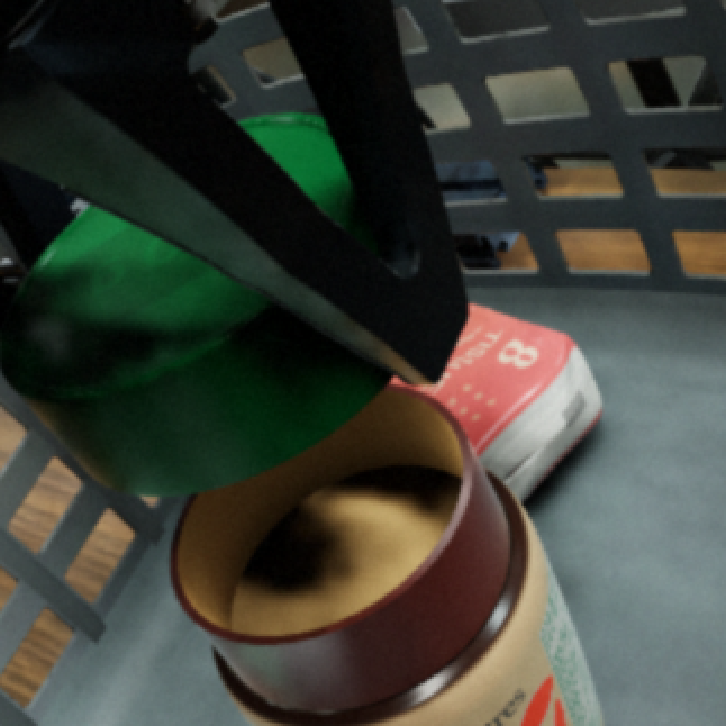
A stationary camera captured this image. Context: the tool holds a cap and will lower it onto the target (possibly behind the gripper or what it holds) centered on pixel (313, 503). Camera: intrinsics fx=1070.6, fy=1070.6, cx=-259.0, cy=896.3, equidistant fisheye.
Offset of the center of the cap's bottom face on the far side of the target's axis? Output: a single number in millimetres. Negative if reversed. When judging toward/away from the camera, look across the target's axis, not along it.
5.8

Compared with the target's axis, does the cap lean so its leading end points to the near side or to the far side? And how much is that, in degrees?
0.8° to the far side

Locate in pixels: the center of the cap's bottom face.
(241, 339)

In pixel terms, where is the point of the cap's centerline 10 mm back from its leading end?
(206, 292)

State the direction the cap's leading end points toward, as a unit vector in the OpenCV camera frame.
[0.74, 0.44, 0.51]

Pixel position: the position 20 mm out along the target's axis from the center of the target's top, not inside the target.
(253, 419)

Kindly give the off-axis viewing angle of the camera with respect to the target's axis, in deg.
52.3

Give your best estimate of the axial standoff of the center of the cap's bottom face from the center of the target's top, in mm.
29.7

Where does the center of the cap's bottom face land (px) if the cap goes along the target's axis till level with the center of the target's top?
(330, 466)
